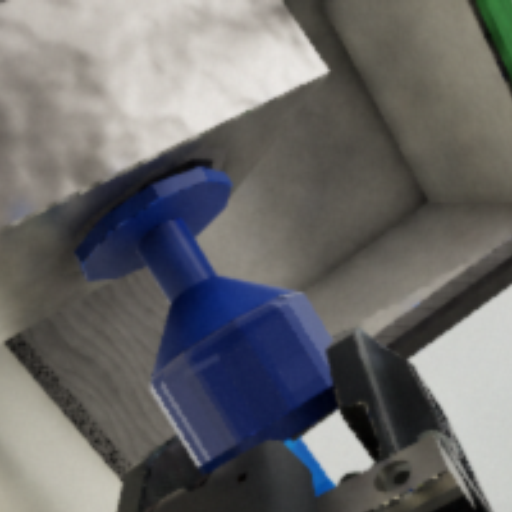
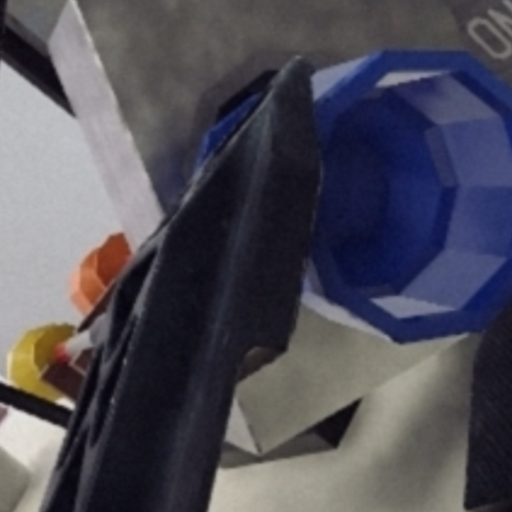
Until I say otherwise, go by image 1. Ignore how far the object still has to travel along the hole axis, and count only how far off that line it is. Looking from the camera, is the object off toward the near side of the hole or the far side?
Near side

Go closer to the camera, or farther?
Farther.

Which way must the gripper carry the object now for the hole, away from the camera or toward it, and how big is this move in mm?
Away from the camera, 8.7 mm.

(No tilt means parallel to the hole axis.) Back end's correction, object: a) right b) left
a

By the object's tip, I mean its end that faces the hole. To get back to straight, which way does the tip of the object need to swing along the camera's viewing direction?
Toward the camera

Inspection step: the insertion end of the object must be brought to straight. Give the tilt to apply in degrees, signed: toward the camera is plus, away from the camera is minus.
5.1°

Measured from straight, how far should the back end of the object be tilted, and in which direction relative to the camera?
5.1°, away from the camera
